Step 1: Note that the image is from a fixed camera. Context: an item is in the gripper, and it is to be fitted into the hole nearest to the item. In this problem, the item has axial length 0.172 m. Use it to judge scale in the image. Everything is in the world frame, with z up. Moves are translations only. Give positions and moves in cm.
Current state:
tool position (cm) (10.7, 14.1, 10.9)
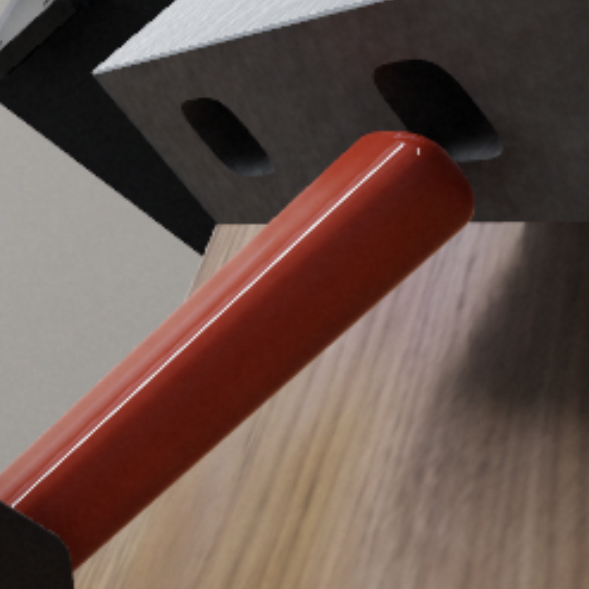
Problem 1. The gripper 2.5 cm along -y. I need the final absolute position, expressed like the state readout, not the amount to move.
(10.7, 11.6, 10.9)
